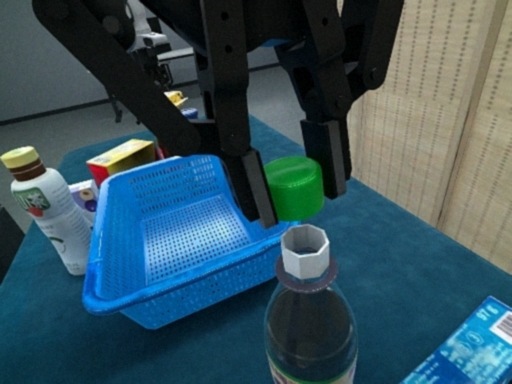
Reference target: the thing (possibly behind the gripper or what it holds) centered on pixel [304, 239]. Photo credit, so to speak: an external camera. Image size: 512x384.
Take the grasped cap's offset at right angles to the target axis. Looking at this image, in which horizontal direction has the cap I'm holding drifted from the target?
To the left.
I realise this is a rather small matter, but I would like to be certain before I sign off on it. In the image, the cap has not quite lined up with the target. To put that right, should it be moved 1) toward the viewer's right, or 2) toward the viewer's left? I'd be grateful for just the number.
1
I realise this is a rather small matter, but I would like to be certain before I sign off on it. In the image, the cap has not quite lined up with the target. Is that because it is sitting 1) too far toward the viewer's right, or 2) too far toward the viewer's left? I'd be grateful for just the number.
2
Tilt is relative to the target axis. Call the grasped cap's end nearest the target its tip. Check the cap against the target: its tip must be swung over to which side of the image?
Left
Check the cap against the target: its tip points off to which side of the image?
Right
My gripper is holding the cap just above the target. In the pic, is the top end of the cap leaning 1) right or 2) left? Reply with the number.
2
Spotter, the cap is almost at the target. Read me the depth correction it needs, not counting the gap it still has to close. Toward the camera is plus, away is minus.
+9.1 mm
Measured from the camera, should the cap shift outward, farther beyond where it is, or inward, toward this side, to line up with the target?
Inward
